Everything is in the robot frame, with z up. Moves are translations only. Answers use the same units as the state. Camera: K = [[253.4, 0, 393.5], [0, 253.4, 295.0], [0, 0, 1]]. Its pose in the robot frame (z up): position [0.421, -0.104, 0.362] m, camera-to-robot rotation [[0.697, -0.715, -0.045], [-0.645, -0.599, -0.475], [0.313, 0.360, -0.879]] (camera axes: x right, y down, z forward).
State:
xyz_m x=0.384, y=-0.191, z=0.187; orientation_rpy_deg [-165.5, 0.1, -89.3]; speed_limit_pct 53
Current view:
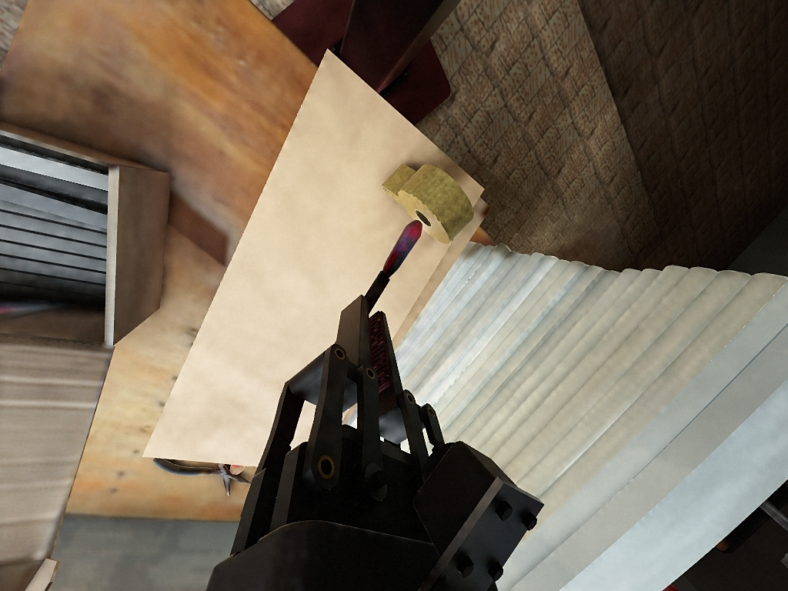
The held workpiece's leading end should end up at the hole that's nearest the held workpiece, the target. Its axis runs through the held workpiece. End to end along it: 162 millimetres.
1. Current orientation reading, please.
[-165.5, 0.1, -89.3]
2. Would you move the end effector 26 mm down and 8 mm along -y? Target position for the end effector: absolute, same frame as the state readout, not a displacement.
x=0.384, y=-0.199, z=0.161
